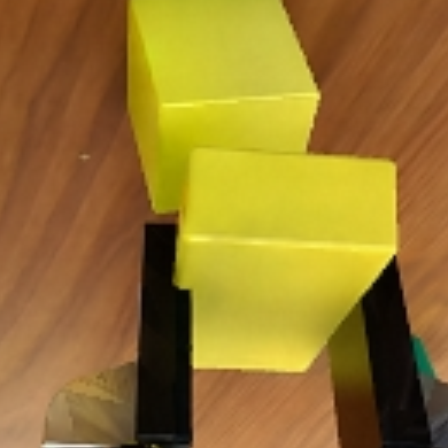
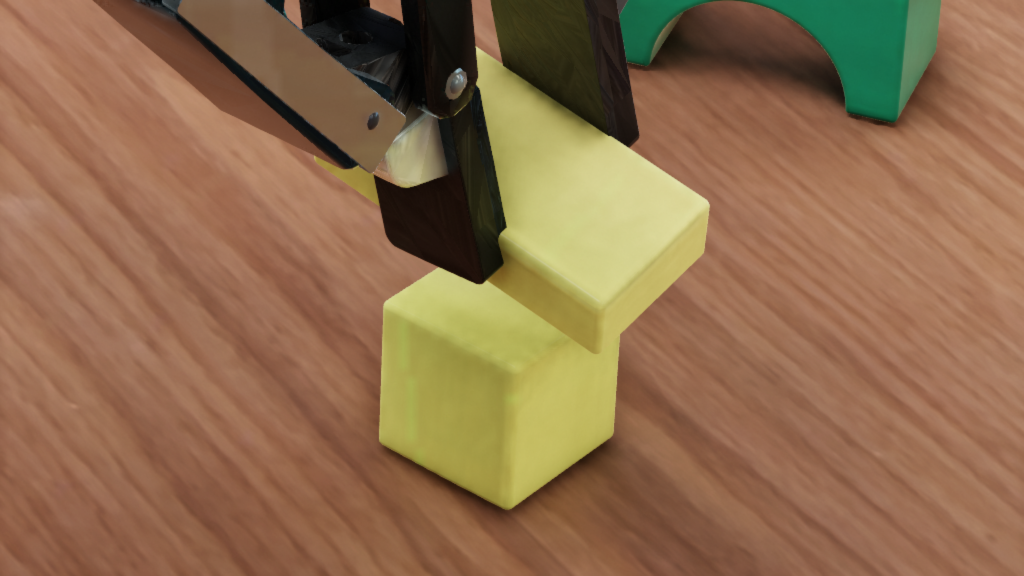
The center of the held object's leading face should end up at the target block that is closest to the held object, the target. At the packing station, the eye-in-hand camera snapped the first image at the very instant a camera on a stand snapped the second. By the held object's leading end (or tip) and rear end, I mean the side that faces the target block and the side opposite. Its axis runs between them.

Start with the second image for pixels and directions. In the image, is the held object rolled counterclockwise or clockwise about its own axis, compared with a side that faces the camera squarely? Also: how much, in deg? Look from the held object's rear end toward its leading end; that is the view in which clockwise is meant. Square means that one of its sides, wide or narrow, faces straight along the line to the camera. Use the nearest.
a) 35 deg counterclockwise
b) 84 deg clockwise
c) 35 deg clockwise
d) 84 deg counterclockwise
c
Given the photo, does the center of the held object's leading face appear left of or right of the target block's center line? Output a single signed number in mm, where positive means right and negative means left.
0
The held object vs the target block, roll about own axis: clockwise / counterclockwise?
Counterclockwise
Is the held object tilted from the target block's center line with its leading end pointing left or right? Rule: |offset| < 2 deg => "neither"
neither
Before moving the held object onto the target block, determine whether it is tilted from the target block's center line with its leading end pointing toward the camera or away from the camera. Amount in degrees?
Away, 17 deg
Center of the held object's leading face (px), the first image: [261, 238]
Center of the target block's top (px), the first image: [234, 159]
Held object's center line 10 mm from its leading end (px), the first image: [261, 293]
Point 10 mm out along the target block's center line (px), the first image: [248, 202]
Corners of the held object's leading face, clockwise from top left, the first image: [190, 141], [397, 156], [307, 302], [165, 295]
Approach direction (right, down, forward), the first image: [-0.26, -0.79, 0.56]
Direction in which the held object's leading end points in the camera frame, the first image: [-0.01, -0.90, 0.43]
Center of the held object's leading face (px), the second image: [507, 208]
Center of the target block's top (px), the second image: [503, 297]
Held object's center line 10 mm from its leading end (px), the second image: [511, 169]
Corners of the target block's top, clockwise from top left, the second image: [379, 299], [492, 227], [627, 296], [515, 371]
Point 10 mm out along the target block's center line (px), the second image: [505, 248]
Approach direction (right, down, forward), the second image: [-0.04, 0.81, 0.58]
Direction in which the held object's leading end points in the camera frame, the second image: [-0.06, 0.60, 0.80]
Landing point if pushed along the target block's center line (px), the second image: [503, 297]
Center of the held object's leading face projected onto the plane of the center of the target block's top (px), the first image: [235, 158]
